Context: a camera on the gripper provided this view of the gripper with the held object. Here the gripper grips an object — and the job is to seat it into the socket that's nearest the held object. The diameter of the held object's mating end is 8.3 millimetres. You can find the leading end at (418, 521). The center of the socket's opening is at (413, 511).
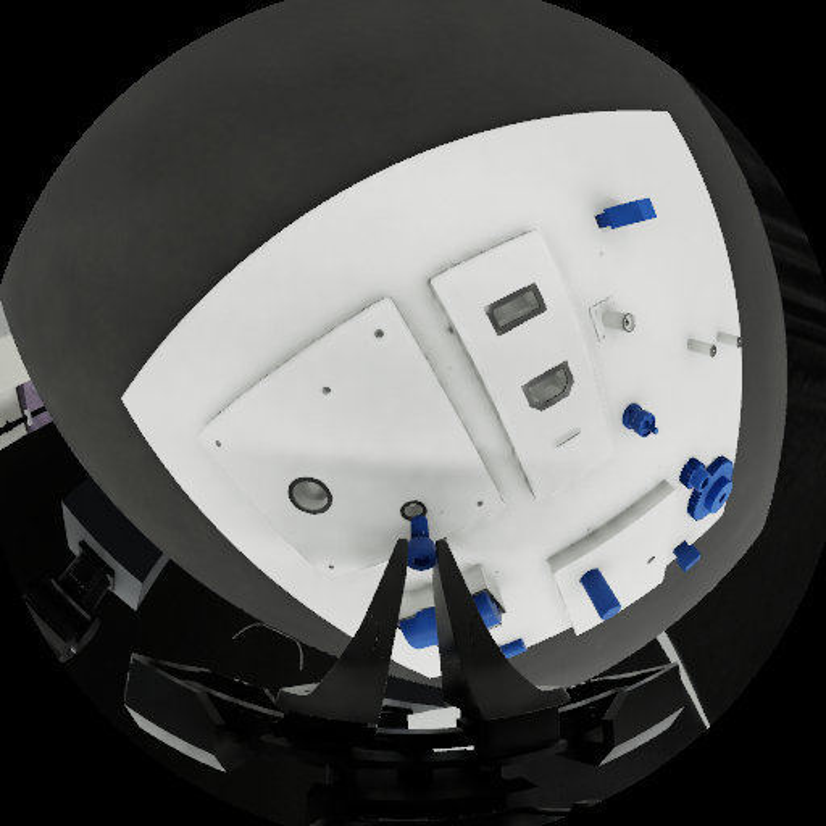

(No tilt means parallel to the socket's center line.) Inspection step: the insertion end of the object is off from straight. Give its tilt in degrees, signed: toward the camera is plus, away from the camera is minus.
-8°
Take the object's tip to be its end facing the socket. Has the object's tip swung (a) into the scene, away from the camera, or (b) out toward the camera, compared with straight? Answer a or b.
a
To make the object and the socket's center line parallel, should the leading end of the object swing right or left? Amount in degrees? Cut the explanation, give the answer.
left, 1°
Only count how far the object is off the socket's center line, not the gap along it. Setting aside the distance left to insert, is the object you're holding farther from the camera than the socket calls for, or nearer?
Farther
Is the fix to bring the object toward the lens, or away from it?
Toward the lens, 6.0 mm.
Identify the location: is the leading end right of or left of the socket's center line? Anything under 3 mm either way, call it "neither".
neither
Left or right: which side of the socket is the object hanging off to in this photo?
right
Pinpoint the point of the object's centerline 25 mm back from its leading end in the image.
(421, 554)
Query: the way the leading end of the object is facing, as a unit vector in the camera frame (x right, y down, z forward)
[-0.03, -0.23, 0.97]
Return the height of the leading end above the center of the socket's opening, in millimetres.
0.8 mm
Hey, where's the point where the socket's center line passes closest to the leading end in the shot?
(413, 512)
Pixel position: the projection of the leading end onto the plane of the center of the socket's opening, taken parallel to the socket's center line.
(418, 520)
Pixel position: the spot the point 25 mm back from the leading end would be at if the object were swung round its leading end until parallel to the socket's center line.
(423, 559)
